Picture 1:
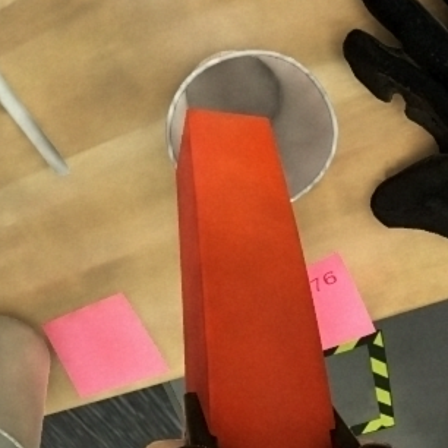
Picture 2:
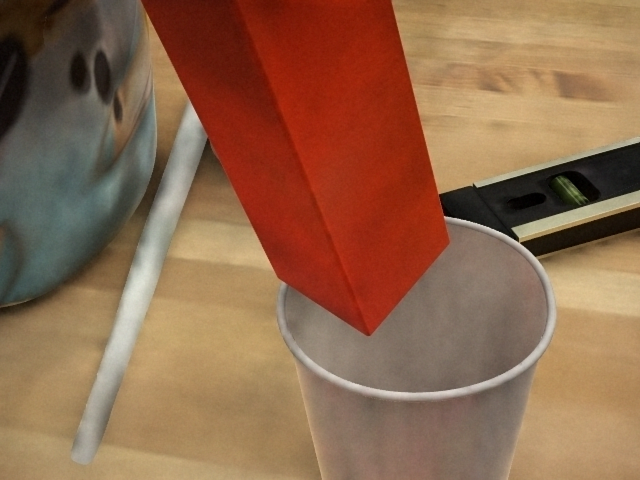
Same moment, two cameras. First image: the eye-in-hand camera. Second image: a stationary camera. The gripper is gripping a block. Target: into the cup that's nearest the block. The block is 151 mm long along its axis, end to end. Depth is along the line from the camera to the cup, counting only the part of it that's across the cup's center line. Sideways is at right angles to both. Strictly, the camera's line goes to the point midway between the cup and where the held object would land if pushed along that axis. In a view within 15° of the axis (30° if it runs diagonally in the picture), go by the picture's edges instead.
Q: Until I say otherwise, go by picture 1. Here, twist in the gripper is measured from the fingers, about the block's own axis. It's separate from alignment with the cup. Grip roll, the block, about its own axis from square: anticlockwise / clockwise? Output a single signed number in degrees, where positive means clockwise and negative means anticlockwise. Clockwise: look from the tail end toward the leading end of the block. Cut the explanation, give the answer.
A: 5
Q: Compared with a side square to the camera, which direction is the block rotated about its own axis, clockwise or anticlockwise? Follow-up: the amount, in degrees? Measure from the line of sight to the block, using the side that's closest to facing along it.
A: clockwise, 18°
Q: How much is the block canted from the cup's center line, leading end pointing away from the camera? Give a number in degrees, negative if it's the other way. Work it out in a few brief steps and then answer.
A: Leading end at (220, 145)
50 mm back along its center line: (232, 226)
If it were straight, that would be at (231, 186)
The difference has a component of 40.9 px further from the camera
At about 2.48 px/mm, that's 40.9 / 2.48 = 16.5 mm
Its tail end leans asin(16.5 / 50) = 19° that way, so its leading end points nearer to the camera
Answer: -19
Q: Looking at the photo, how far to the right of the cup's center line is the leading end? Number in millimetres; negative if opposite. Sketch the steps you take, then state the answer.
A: Leading end at (220, 145), cup at (253, 135)
Gap along the axis ≈ 8.3 mm
Pushed straight in, it lands at (219, 140)
Its miss has a component of 34.3 px to the left
Scale that way ≈ 2.19 px/mm
Offset = 34.3 / 2.19 = 15.7 mm
Answer: -15.7
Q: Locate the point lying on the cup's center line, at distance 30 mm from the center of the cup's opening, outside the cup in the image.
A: (263, 155)
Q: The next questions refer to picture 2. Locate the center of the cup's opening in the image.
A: (415, 297)
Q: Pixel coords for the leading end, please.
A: (363, 260)
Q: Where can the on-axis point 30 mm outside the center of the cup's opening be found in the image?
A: (416, 212)
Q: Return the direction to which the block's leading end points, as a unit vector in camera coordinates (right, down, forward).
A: [0.23, 0.55, 0.81]
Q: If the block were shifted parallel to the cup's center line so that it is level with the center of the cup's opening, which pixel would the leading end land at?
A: (364, 282)
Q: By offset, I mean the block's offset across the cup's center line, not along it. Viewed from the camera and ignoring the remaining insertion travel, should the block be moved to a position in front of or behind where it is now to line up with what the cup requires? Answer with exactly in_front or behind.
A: in_front
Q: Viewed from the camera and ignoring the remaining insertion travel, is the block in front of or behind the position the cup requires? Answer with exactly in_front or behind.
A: behind
